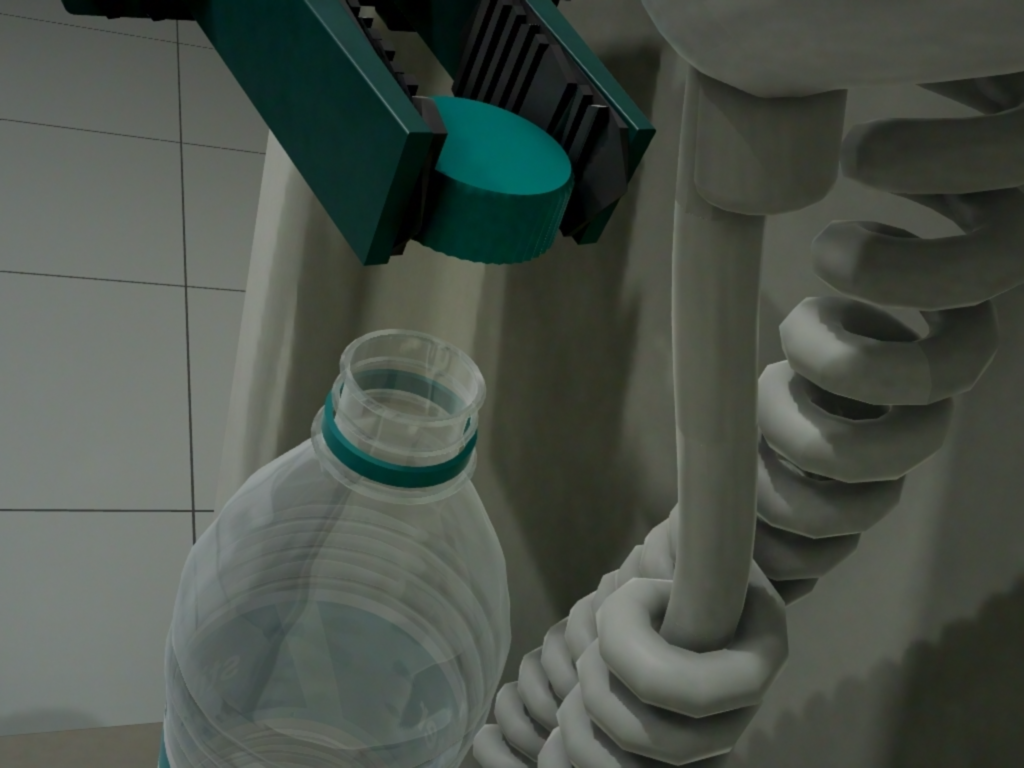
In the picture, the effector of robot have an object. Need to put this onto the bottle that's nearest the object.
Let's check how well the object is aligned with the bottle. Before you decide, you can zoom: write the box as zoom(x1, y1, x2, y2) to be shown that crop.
zoom(210, 130, 650, 570)
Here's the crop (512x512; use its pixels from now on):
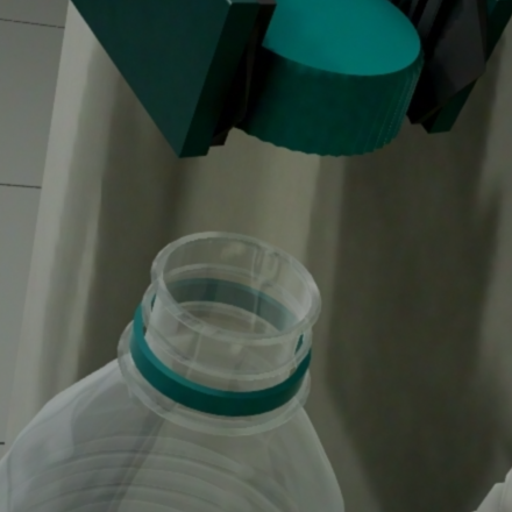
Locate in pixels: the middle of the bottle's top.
[238, 281]
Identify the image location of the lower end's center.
[295, 89]
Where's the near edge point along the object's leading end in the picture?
[279, 147]
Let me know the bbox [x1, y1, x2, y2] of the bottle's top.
[152, 229, 322, 338]
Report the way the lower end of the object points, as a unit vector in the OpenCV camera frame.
[-0.29, 0.73, 0.61]
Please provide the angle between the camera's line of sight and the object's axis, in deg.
61
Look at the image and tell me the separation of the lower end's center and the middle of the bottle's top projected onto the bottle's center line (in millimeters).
36
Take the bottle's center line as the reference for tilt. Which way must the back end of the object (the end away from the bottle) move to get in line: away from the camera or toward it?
Away from the camera
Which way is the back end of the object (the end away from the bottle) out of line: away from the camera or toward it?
Toward it
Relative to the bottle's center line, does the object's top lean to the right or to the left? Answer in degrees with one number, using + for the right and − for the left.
1
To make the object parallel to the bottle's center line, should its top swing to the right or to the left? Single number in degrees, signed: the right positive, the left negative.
-1
